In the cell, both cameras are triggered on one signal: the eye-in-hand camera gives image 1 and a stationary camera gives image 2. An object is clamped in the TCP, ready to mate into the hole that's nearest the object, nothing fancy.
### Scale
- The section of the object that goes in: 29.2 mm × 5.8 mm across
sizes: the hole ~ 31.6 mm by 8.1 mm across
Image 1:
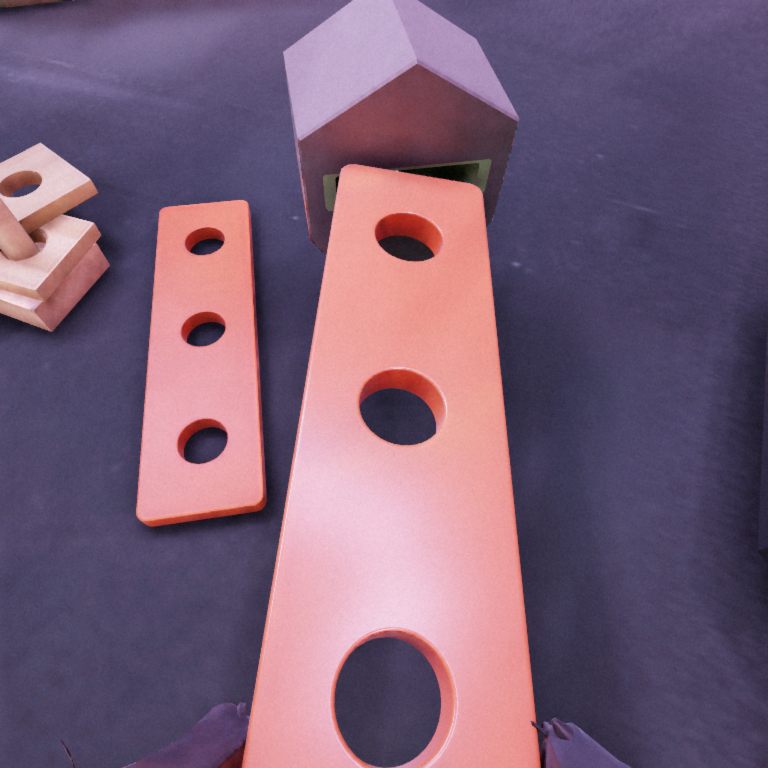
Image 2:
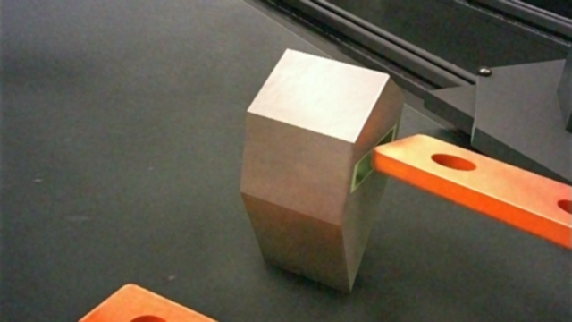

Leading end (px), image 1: (410, 184)
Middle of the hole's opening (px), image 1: (407, 185)
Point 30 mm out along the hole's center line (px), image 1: (440, 288)
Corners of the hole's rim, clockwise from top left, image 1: (335, 176), (480, 162), (473, 193), (337, 207)
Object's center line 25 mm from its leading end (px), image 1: (407, 272)
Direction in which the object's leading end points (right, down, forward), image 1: [0.05, -0.84, 0.54]
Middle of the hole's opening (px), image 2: (375, 156)
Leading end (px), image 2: (394, 149)
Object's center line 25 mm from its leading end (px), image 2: (472, 178)
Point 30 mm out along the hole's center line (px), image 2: (473, 186)
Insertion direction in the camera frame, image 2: [-0.89, -0.28, 0.36]
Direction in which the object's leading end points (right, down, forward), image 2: [-0.76, -0.33, 0.56]
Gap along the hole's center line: 5.6 mm
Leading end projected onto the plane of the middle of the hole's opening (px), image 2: (376, 143)
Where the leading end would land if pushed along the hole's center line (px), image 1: (404, 167)
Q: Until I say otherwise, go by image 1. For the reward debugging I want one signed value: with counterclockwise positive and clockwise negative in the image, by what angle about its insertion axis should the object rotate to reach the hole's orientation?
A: 7°
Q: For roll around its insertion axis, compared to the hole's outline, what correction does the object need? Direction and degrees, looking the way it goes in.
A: Counterclockwise 7°
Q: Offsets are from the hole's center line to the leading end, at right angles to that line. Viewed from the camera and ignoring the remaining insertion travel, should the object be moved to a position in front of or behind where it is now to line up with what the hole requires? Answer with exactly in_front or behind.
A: behind
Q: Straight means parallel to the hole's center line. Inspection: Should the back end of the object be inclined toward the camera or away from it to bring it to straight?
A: The back end should be inclined 6° away from the camera.
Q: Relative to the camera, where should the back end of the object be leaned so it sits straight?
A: Away from the camera
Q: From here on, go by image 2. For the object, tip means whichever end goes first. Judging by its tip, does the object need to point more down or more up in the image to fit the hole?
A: down
